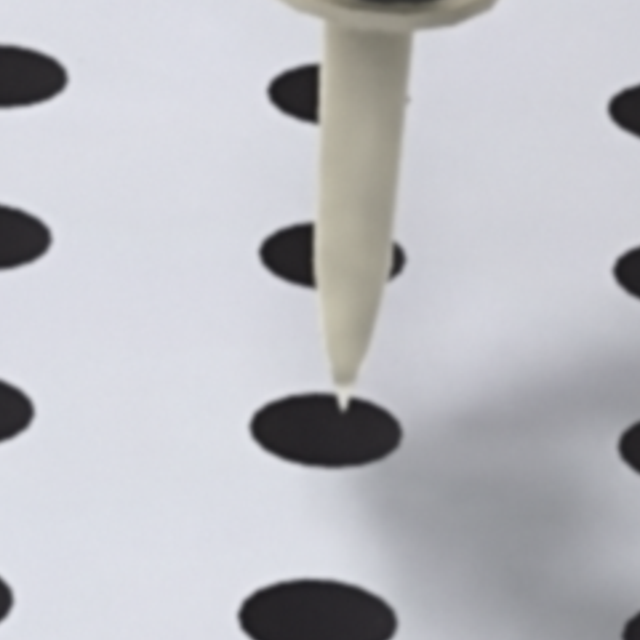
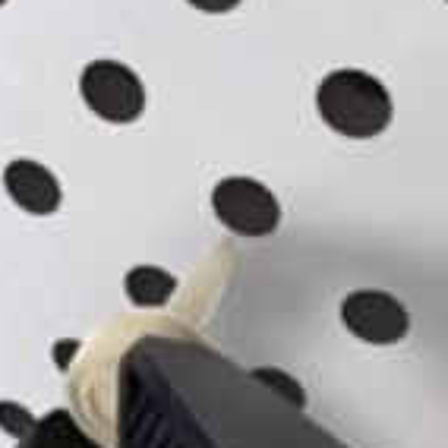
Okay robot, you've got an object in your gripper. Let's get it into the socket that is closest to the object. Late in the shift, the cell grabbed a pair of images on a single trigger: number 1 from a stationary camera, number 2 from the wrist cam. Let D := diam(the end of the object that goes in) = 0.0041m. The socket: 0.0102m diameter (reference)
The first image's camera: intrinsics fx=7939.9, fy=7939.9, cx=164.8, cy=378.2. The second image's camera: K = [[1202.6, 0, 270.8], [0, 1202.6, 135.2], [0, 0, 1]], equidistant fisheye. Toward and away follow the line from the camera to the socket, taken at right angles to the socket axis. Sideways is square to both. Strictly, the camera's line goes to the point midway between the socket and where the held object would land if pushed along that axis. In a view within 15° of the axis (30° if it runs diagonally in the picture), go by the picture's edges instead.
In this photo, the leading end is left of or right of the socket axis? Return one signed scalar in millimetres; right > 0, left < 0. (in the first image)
1
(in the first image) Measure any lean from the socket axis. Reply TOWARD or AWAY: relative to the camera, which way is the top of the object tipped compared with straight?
AWAY
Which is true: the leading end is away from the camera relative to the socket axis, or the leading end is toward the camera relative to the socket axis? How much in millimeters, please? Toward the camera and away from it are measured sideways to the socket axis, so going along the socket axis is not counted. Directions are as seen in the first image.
3 mm toward
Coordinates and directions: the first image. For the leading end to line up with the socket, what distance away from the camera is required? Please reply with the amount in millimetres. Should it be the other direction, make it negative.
3
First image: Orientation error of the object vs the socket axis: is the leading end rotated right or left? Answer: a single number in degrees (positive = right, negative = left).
0
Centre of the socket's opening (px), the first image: (325, 430)
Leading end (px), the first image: (342, 413)
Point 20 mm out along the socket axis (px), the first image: (342, 162)
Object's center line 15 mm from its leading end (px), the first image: (356, 206)
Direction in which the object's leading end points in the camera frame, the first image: [-0.05, 0.90, 0.44]
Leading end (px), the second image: (233, 232)
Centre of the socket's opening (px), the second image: (245, 206)
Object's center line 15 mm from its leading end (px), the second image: (197, 294)
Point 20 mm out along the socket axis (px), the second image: (191, 292)
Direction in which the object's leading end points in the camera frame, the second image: [0.29, -0.47, 0.83]
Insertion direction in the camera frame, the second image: [0.33, -0.50, 0.80]
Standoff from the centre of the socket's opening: 3 mm
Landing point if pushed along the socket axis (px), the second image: (240, 221)
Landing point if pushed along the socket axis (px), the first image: (340, 450)
